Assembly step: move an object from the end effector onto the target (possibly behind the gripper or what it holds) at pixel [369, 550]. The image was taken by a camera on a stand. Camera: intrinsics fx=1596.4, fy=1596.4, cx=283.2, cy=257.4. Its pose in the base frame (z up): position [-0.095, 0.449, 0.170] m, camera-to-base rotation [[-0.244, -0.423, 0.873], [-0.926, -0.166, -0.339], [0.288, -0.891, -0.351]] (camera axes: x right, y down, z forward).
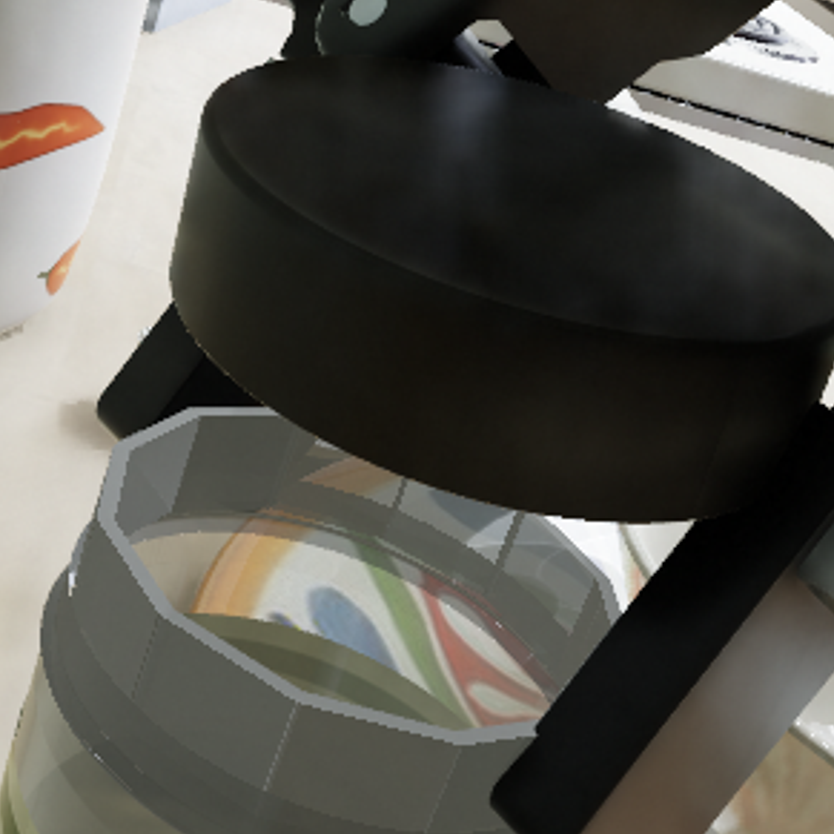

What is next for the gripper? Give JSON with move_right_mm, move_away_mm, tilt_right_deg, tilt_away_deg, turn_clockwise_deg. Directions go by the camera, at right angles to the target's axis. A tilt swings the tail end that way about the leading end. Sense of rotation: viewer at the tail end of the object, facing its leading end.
{"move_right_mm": -2.3, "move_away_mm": -5.6, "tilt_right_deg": 3, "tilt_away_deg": 4, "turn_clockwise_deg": 0}

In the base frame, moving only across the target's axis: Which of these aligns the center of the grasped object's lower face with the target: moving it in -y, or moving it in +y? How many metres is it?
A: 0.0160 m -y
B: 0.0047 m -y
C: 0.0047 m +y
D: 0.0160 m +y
C

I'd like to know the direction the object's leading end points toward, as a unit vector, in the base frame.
[0.04, -0.08, -1.00]

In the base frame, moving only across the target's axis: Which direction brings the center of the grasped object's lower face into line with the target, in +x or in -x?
-x

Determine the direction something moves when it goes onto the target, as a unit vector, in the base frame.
[0.00, 0.00, -1.00]
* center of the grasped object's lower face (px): (482, 334)
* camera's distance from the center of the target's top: 12.9 cm
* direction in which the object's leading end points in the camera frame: [-0.22, 0.88, 0.42]
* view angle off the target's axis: 61 deg

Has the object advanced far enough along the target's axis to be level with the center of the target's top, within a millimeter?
no
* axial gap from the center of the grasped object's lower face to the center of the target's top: 0.0184 m
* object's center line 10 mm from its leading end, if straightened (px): (526, 219)
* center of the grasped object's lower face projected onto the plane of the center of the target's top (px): (408, 529)
